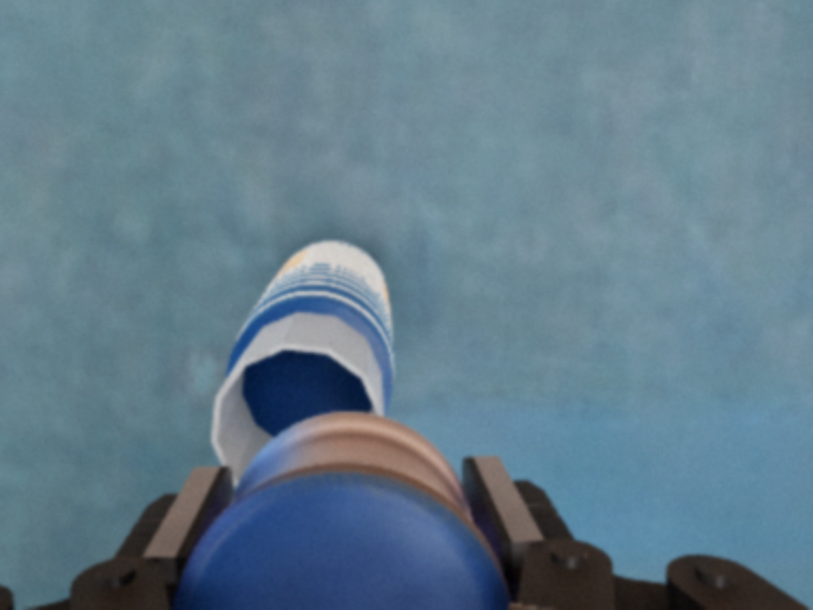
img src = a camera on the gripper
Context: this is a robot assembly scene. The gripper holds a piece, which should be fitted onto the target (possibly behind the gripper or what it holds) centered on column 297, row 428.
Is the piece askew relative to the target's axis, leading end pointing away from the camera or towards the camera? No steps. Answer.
away

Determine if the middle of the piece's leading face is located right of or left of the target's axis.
right

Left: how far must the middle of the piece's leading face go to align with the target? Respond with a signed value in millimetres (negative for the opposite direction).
14

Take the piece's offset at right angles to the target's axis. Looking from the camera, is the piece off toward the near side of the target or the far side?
Far side

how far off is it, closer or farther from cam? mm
farther, 7 mm

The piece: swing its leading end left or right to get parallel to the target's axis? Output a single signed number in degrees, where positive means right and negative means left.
-1

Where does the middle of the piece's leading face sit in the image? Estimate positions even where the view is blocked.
(349, 535)

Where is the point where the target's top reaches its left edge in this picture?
(211, 416)

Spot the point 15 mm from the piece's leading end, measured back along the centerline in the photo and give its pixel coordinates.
(347, 572)

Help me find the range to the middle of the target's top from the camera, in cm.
18.4 cm

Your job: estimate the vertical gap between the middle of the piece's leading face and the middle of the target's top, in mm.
33

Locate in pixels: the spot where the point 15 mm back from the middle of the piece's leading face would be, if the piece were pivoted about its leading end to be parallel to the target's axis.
(347, 579)

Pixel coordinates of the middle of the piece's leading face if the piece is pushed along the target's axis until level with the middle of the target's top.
(353, 463)

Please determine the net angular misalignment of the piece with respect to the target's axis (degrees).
5
